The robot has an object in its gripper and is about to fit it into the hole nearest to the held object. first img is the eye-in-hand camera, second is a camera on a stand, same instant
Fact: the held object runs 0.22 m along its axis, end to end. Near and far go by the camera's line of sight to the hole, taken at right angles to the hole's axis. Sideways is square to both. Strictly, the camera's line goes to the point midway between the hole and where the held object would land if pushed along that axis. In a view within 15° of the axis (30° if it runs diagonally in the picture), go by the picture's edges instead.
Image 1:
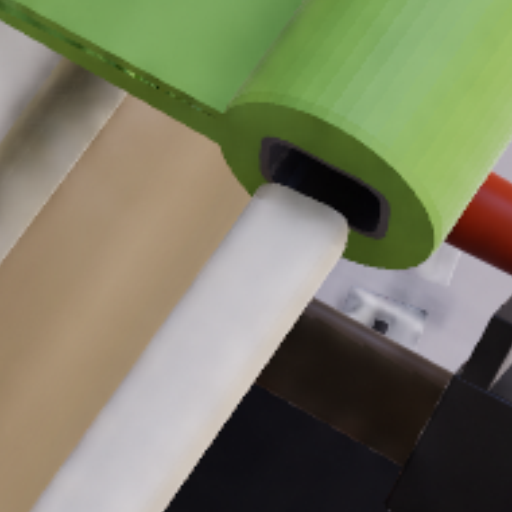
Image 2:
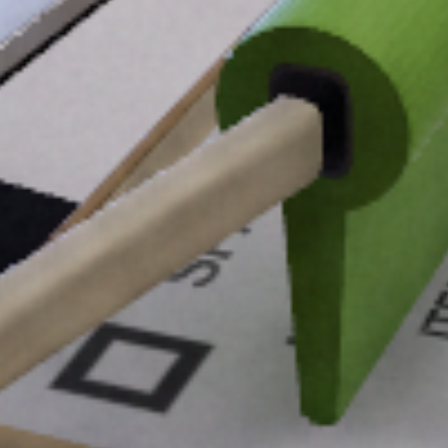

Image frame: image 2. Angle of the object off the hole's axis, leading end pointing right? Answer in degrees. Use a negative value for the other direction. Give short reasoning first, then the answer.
Leading end at (301,135)
20 mm back along its center line: (103,263)
If it were straight, that would be at (165,298)
The difference has a component of 70.3 px left
At about 17.76 px/mm, that's 70.3 / 17.76 = 4.0 mm
Its tail end leans asin(4.0 / 20) = 12° that way, so its leading end points right
So: 12
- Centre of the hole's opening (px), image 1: (323,188)
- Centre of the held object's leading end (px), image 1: (304,215)
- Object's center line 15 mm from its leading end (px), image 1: (168,410)
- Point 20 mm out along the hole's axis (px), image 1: (120,476)
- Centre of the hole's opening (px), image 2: (310,121)
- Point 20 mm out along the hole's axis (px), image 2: (177,280)
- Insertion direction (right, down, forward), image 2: [0.45, -0.46, 0.77]
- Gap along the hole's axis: 1.9 mm
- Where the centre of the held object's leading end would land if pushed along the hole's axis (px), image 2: (312,122)
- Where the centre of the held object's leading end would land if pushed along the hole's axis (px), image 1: (322,189)
